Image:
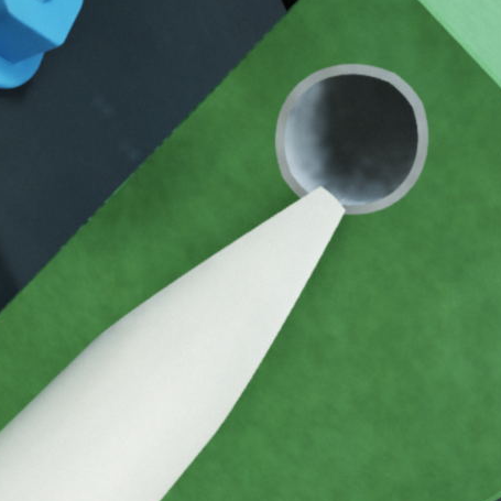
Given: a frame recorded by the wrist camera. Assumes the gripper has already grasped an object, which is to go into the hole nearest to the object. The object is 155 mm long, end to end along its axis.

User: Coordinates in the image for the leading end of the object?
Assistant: [292, 236]

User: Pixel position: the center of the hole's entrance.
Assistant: [349, 141]

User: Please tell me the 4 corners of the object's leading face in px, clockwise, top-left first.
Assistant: [238, 262], [322, 181], [349, 208], [263, 287]

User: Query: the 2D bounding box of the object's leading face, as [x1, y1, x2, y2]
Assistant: [238, 181, 349, 287]

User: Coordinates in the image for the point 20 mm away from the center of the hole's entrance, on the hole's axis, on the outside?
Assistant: [282, 208]

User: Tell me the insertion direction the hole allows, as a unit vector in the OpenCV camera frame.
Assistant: [0.48, -0.44, 0.76]

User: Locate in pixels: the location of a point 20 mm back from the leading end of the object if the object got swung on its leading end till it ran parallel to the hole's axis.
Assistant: [212, 320]

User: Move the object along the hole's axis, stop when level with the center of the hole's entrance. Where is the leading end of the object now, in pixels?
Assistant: [335, 191]

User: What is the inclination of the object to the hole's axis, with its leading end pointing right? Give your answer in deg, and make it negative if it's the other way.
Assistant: 3

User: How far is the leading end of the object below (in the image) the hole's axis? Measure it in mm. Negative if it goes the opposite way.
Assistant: 5.5

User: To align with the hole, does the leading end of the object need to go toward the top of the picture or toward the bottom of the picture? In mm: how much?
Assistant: 5.5 mm up

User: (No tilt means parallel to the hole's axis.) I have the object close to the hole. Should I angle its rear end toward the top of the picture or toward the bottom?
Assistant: Top

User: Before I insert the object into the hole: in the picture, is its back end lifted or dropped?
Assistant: Dropped
